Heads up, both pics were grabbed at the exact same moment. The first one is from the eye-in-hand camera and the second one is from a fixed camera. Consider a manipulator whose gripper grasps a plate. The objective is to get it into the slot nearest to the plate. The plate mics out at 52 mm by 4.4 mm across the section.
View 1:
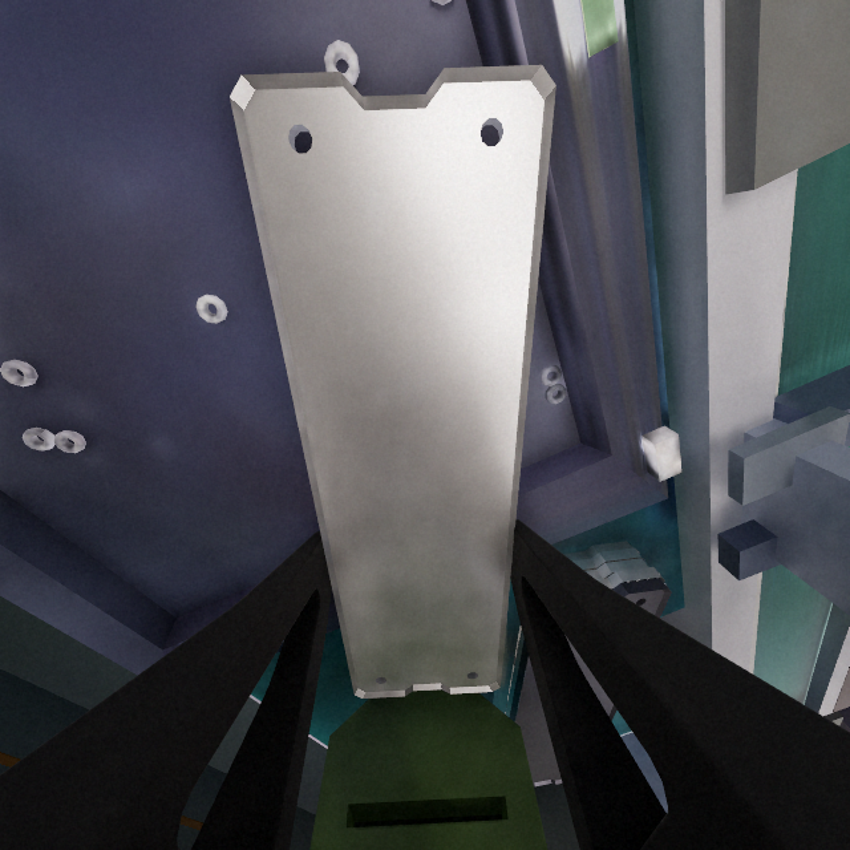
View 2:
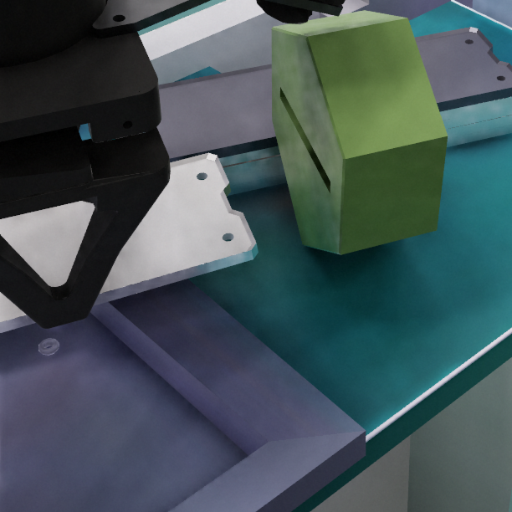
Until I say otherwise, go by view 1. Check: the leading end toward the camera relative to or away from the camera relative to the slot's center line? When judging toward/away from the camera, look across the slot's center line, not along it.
away

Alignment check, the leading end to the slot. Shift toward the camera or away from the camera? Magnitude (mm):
toward, 24.1 mm

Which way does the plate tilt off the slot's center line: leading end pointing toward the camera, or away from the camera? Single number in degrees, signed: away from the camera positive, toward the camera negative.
-3

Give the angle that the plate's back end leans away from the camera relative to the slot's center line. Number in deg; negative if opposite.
3

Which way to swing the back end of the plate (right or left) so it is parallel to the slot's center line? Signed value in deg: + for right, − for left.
0
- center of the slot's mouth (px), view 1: (427, 811)
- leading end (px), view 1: (427, 688)
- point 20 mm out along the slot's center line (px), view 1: (425, 787)
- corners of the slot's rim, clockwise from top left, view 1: (348, 804), (505, 796), (509, 819), (345, 828)
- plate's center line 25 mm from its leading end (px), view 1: (425, 644)
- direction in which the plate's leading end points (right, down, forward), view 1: [0.04, 0.91, 0.41]
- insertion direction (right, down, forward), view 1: [0.03, 0.89, 0.46]
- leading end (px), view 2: (237, 201)
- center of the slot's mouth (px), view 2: (304, 137)
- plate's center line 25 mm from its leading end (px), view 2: (166, 221)
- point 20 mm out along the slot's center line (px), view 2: (247, 150)
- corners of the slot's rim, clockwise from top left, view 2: (280, 85), (330, 182), (330, 194), (280, 97)
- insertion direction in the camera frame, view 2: [0.91, -0.19, 0.35]
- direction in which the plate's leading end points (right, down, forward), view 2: [0.91, -0.24, 0.33]
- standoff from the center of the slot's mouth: 23.6 mm
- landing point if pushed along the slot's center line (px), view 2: (301, 186)
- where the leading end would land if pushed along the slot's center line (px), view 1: (428, 721)

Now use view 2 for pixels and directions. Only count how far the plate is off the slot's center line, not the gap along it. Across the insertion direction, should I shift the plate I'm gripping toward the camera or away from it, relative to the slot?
I should shift it toward the camera.

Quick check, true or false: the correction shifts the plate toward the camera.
True
